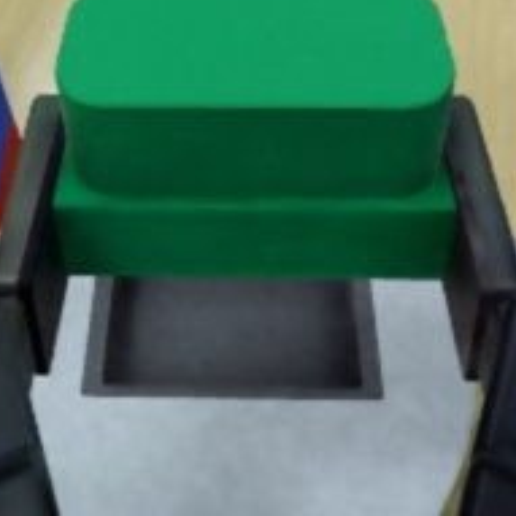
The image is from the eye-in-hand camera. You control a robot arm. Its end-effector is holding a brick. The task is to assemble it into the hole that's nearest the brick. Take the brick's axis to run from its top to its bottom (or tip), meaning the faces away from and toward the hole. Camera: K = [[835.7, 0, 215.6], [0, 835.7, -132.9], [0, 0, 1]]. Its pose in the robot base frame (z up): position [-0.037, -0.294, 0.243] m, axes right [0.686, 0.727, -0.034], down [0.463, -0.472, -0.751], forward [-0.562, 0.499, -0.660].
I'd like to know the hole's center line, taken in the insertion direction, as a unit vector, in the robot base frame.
[0.00, 0.00, -1.00]
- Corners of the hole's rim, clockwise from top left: [116, 250], [349, 251], [362, 388], [101, 385]

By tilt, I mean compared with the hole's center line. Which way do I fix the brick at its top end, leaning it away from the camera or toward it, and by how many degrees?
Toward the camera, 9°

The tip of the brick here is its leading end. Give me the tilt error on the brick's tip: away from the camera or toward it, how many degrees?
Toward the camera, 9°
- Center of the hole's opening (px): [231, 315]
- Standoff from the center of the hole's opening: 92.6 mm
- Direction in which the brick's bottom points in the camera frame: [0.03, 0.84, 0.54]

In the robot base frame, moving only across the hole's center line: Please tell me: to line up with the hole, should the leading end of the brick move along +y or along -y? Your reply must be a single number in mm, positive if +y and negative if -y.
5.8
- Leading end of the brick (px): [253, 196]

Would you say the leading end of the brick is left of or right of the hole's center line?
Right

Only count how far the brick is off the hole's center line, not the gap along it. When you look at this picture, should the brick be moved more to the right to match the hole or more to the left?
left
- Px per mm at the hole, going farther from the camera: 4.0

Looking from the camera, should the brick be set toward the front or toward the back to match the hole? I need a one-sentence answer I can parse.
It should be set toward the back.

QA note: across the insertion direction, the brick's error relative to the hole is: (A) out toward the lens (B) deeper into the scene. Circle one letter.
A
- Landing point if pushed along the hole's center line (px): [255, 375]

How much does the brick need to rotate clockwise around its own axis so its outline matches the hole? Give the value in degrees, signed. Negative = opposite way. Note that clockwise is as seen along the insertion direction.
0

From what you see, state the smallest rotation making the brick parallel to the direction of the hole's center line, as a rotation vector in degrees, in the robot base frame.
[6, 6, 0]
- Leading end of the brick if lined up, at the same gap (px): [221, 124]
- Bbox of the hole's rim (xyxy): [101, 250, 362, 388]
